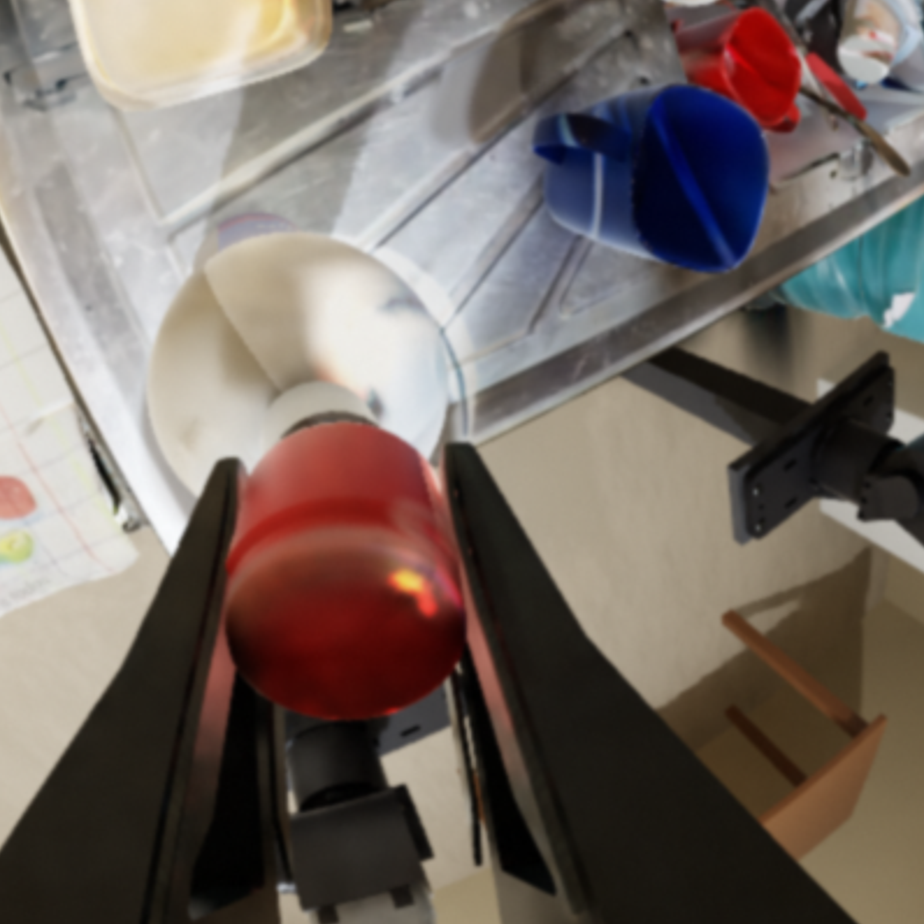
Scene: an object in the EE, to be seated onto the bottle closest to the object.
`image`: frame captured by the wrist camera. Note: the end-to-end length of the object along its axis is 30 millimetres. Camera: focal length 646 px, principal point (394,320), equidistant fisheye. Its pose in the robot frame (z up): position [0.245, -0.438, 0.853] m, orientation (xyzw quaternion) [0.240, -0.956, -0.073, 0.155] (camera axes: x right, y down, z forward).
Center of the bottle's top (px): (332,472)
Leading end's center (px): (343,508)
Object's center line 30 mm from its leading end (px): (347,653)
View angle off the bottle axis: 28°
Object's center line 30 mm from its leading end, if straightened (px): (400,644)
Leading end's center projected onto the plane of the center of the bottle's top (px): (322,455)
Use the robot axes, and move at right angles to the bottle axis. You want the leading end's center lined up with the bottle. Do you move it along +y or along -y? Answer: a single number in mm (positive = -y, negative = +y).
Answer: -2
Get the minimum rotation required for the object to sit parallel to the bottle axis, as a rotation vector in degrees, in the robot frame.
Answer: [6, -9, 0]
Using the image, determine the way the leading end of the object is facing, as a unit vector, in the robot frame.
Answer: [-0.15, -0.11, -0.98]
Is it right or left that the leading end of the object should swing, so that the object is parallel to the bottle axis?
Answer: Left
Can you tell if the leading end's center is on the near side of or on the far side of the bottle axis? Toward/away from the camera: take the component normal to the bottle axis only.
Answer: Near side
